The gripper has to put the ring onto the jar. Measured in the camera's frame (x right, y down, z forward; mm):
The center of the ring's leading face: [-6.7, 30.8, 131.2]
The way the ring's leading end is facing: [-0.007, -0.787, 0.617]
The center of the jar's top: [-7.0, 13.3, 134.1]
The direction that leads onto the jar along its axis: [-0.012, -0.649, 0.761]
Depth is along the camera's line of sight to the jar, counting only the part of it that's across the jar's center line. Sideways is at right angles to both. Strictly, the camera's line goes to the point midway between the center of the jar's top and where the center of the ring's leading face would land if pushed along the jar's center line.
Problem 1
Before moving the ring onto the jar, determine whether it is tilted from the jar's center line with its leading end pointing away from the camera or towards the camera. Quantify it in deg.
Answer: 11 deg towards
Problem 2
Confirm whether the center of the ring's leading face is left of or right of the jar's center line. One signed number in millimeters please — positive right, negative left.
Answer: +0.8
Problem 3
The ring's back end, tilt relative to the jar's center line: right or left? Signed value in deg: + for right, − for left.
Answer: 0
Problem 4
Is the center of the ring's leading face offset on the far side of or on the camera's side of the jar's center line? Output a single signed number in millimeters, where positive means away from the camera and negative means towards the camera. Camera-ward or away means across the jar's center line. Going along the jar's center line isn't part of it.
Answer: +11.4
